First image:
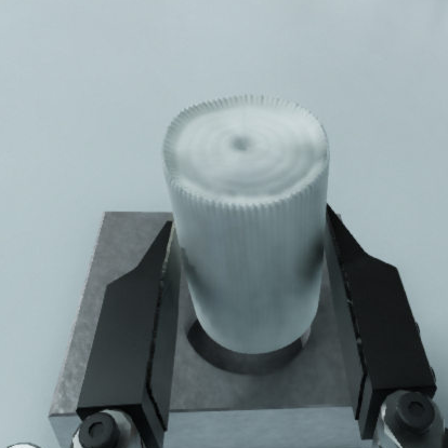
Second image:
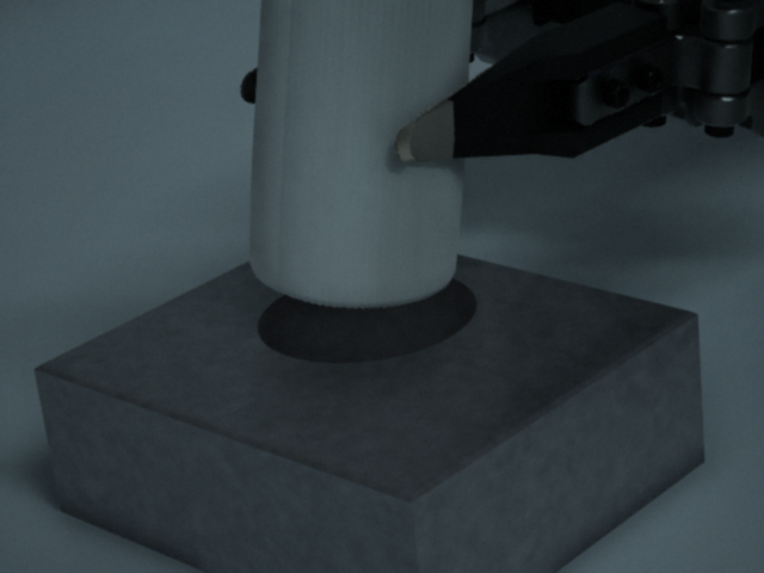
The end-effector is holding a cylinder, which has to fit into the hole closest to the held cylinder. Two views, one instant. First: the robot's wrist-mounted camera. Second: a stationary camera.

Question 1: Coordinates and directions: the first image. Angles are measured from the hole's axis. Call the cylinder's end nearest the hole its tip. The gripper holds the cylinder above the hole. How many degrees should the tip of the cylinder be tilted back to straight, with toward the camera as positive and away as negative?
+7.2°

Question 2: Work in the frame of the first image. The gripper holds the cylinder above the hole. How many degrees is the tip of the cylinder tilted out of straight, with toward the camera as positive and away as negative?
-7.2°

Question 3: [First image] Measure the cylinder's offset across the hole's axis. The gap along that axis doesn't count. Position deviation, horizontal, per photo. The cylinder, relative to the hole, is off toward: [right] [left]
Right

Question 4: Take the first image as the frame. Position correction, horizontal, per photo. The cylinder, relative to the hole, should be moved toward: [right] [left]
Left

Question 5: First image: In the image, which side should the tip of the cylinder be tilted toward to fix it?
Left

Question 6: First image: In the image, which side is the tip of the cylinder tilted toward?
Right

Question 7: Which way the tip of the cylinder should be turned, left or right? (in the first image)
It should be turned to the left.
